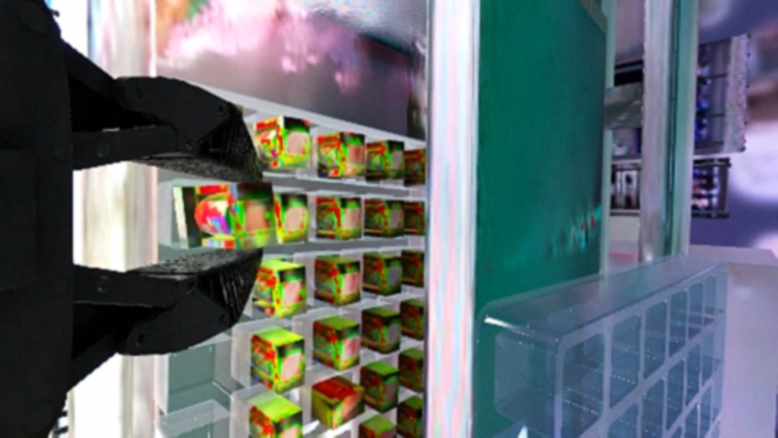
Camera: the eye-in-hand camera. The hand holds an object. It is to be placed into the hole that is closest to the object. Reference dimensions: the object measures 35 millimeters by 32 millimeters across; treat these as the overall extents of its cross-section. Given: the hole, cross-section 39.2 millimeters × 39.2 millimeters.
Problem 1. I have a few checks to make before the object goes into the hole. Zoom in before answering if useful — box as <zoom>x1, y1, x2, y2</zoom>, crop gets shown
<zoom>120, 100, 300, 280</zoom>
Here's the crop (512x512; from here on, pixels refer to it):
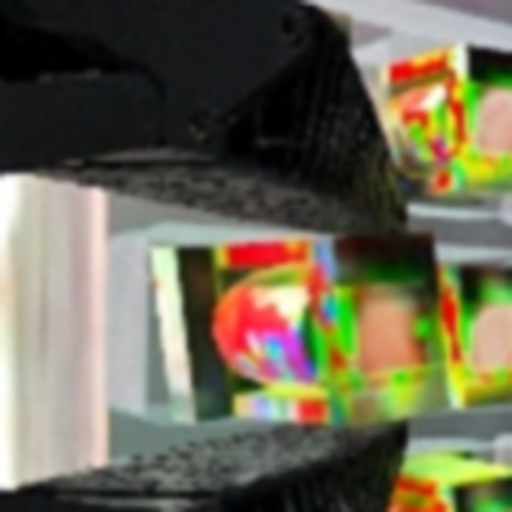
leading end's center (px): (241,324)
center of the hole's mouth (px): (253,326)
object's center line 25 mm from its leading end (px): (309,325)
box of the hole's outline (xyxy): [144, 220, 350, 428]
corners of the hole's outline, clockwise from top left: (148,220), (350,237), (346,419), (144,428)
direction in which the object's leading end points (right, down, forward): [-0.80, -0.02, 0.60]
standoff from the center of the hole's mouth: 5.6 mm
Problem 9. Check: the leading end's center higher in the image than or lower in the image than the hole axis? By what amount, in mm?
0.4 mm higher
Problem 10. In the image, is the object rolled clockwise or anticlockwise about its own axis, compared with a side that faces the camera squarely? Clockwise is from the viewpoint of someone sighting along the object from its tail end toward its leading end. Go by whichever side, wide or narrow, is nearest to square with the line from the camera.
anticlockwise
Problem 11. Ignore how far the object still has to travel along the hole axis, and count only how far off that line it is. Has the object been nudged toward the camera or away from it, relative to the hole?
Toward it
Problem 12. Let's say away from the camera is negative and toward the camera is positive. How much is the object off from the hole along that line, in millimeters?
+4.6 mm
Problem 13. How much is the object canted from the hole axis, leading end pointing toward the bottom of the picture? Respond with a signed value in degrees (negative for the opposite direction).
1.2
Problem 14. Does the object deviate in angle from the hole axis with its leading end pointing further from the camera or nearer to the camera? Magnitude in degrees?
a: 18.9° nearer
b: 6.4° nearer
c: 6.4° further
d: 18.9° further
b
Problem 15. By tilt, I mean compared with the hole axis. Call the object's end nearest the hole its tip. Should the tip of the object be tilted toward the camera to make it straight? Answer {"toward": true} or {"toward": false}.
{"toward": false}
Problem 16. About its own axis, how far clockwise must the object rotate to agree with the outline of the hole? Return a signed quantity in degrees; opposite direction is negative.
7.8
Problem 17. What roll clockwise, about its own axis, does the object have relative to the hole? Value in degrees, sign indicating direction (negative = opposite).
-7.8
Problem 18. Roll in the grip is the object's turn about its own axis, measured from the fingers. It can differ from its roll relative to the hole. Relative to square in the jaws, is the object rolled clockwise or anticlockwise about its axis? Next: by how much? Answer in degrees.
6.7° anticlockwise
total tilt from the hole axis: 6.5°
